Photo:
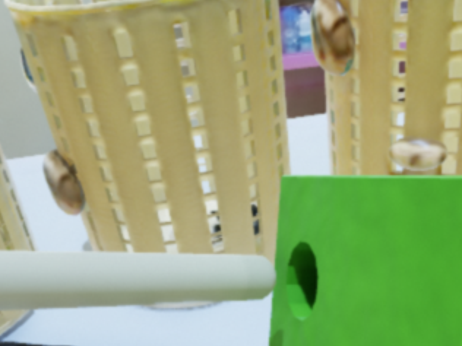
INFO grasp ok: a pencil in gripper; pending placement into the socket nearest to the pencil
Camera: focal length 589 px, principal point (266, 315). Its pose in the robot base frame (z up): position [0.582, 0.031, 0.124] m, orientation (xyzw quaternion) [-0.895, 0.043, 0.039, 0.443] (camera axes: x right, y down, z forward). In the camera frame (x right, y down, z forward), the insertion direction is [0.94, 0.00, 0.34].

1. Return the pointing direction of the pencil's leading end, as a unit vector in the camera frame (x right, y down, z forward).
[0.84, -0.04, 0.54]
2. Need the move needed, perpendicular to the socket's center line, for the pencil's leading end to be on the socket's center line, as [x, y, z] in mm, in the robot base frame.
[1.3, -3.3, 1.4]
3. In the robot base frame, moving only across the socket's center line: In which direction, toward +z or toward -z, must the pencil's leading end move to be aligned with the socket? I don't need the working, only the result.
+z
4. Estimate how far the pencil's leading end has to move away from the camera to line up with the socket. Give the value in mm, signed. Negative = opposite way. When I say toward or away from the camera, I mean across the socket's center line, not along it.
-3.7
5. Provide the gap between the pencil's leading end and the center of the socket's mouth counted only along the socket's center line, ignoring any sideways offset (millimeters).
4.4
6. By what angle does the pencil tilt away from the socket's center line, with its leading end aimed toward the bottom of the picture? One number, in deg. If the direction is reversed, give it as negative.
-1
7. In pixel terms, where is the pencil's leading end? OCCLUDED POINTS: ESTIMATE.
(267, 277)
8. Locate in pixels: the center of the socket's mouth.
(301, 281)
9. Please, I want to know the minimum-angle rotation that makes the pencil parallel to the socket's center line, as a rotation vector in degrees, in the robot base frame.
[-2, -6, -11]
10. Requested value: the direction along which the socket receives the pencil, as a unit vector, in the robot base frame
[0.92, 0.23, -0.30]
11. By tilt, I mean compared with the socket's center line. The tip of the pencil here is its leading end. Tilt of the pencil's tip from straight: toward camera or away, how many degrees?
Away, 13°
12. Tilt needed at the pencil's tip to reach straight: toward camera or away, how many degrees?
Toward, 13°
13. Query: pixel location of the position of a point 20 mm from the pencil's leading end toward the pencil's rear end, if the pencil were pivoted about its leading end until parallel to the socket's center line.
(146, 275)
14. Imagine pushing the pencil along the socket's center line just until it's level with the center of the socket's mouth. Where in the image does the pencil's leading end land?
(292, 277)
